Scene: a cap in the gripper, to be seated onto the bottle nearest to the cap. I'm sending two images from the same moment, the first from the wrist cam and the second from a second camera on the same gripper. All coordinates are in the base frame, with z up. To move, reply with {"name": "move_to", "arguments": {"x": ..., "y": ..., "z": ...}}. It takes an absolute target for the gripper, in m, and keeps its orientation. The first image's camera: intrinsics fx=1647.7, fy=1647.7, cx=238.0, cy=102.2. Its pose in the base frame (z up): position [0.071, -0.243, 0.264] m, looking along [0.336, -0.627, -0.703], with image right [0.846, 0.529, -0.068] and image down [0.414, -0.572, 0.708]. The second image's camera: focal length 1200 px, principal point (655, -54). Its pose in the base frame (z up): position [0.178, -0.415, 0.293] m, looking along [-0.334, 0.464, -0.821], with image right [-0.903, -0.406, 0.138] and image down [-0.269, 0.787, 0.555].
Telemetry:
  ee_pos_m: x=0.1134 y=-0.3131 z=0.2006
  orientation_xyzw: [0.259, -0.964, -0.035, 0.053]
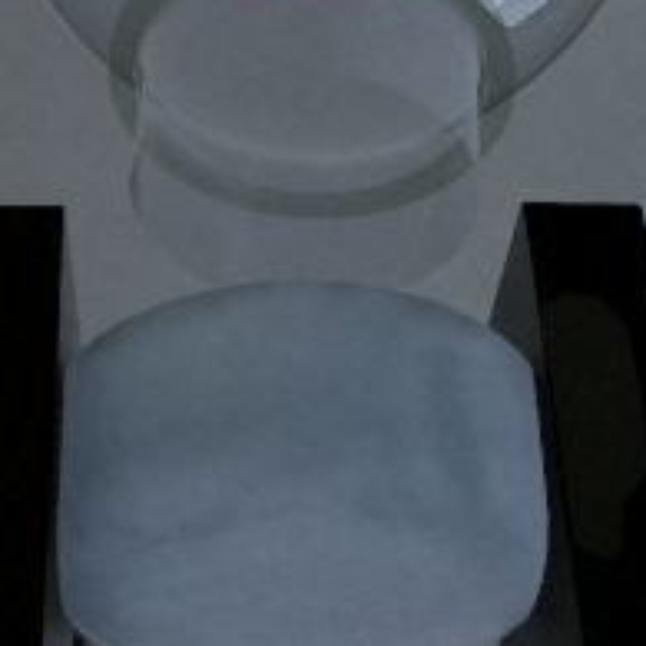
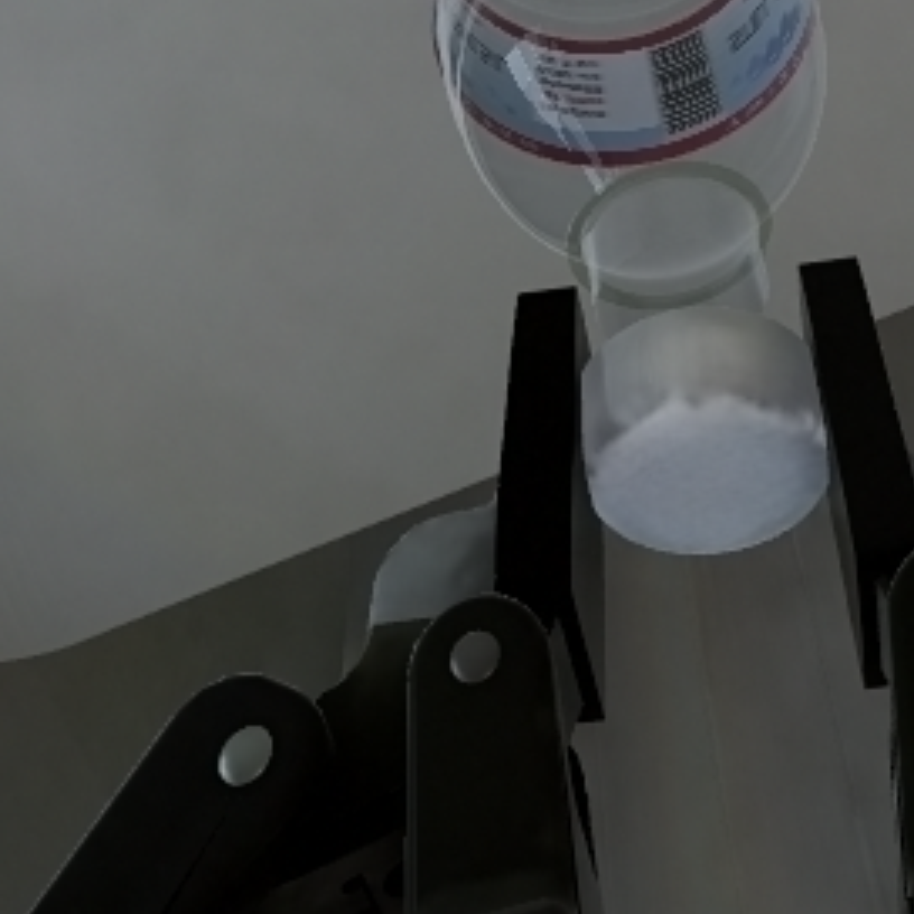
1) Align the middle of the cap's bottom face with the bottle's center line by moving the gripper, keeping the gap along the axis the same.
{"name": "move_to", "arguments": {"x": 0.1123, "y": -0.3114, "z": 0.2006}}
